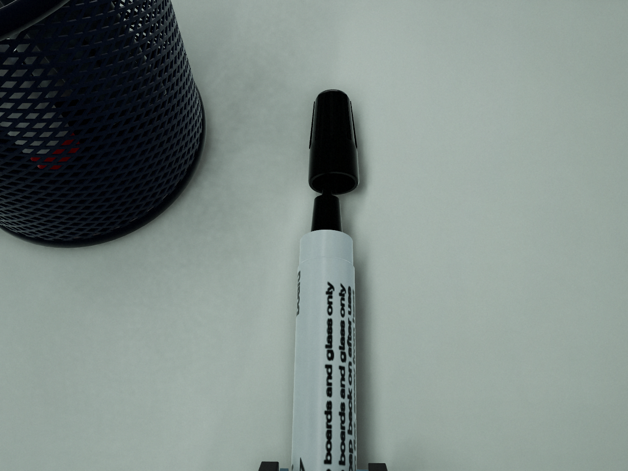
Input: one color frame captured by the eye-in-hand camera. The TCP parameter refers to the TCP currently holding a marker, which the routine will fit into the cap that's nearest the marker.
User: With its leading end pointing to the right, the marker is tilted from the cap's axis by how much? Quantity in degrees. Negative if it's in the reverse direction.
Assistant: 1
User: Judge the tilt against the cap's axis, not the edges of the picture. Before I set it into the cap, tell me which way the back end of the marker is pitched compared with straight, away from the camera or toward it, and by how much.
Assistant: Toward the camera by 4°
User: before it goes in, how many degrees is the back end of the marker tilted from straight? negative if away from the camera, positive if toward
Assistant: +4°
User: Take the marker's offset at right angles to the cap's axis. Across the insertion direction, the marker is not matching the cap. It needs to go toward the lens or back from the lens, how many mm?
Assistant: Back from the lens, 2 mm.
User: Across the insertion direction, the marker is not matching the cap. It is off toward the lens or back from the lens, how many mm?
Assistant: Toward the lens, 2 mm.
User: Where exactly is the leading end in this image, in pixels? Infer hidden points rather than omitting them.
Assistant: (327,184)
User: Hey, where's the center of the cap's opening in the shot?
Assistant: (333,183)
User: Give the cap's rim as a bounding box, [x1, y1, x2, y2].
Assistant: [312, 173, 354, 193]
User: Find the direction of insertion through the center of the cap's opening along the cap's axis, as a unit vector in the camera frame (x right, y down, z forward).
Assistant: [0.00, -0.91, 0.40]
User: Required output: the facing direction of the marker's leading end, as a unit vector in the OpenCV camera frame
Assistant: [0.02, -0.89, 0.46]
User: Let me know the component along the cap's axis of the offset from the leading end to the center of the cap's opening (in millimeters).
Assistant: 2 mm
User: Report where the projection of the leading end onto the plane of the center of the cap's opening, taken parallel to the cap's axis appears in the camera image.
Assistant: (327,180)
